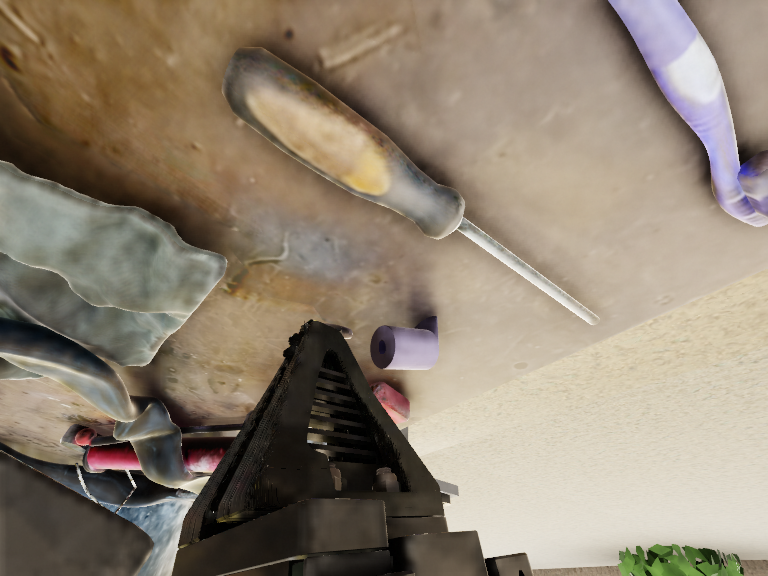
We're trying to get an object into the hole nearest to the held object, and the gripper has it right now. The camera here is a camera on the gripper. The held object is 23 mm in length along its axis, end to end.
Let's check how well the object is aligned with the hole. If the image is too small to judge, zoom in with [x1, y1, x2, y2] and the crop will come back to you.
[300, 300, 400, 400]
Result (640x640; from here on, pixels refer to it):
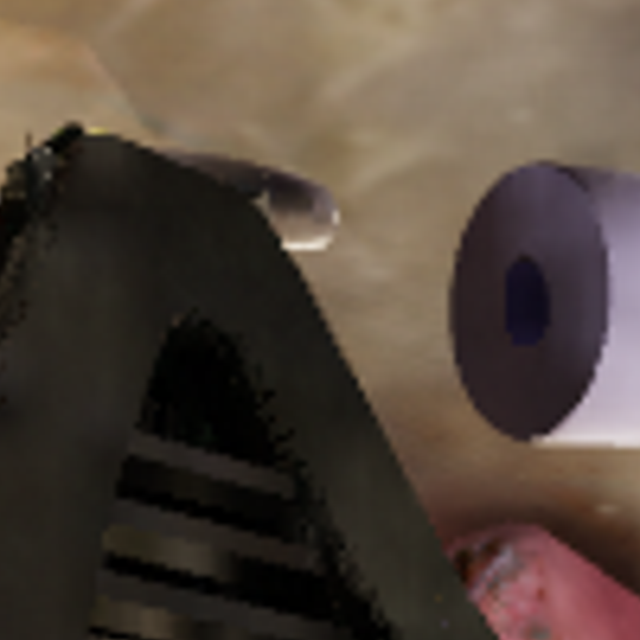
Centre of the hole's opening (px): (526, 300)
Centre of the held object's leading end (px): (328, 214)
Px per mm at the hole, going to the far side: 7.5
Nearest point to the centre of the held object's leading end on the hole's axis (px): (332, 287)
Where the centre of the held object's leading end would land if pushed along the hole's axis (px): (520, 230)
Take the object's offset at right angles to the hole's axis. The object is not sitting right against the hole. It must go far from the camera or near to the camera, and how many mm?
Near to the camera, by 1 mm.
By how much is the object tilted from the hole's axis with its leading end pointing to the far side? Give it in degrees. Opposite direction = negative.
8
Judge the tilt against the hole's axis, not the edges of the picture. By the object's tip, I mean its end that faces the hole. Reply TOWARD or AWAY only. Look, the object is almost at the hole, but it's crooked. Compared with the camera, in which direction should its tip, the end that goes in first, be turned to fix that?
TOWARD
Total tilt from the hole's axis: 8°
